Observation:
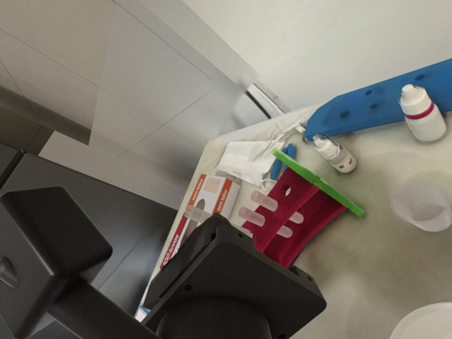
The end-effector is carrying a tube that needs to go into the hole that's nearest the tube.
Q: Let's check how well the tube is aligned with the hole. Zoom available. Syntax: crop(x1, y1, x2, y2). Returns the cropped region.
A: crop(210, 180, 310, 280)
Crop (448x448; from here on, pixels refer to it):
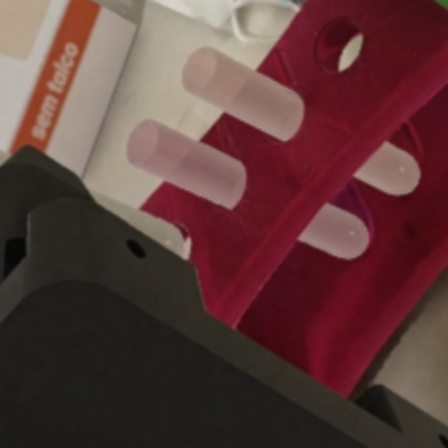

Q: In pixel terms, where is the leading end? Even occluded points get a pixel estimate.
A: (177, 253)

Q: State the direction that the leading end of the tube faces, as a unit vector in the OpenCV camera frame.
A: [0.76, 0.44, 0.48]

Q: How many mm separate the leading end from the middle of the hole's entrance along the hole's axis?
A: 2.4 mm

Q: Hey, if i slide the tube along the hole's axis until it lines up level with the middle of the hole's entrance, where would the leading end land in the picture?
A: (184, 256)

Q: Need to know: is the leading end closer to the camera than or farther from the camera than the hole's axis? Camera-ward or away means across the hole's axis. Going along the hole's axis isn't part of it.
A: Closer

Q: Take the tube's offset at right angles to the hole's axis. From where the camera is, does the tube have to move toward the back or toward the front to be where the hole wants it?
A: back
